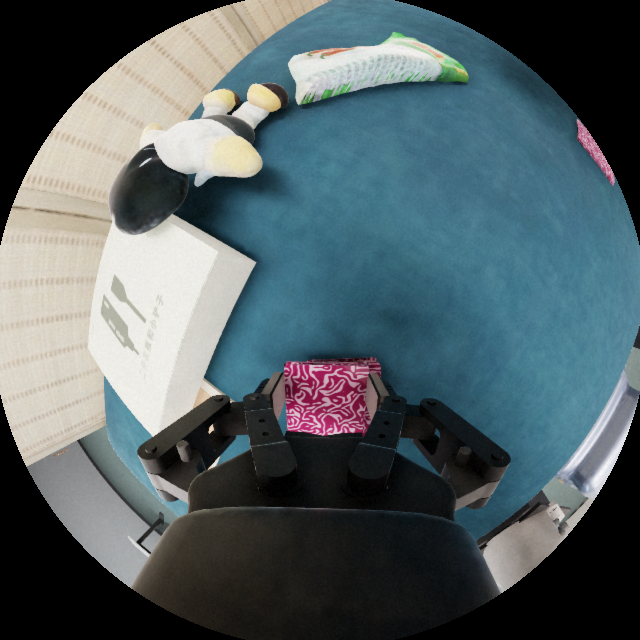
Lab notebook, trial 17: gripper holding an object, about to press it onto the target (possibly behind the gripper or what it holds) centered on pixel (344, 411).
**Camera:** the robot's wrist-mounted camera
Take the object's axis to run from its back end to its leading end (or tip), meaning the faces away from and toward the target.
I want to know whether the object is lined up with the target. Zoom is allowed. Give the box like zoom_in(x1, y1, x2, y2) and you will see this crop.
zoom_in(250, 320, 430, 500)
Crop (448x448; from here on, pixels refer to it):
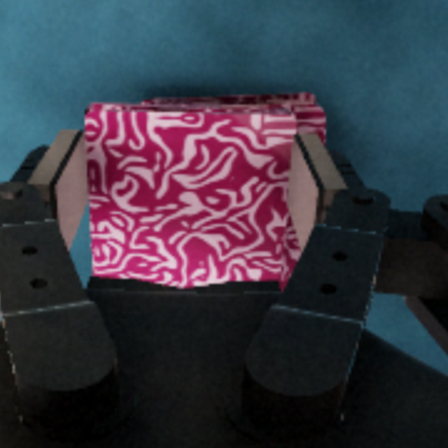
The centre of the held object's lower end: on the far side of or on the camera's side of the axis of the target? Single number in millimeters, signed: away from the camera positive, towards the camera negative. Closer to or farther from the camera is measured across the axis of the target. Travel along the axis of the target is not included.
-4.1
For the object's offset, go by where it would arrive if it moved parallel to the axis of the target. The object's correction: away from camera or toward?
Away from the camera.
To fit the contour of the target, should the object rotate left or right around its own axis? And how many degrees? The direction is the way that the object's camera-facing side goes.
Left, 5.0°
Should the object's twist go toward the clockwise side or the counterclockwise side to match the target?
counterclockwise
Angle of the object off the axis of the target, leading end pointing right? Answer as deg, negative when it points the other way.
-10.1
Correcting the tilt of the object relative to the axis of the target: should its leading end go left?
No
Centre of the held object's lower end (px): [185, 236]
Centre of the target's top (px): [235, 228]
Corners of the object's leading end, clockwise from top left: [84, 100], [293, 105], [265, 335], [98, 330]
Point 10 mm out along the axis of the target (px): [232, 244]
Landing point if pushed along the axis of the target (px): [195, 206]
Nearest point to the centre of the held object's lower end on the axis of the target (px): [229, 258]
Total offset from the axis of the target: 15.3 mm
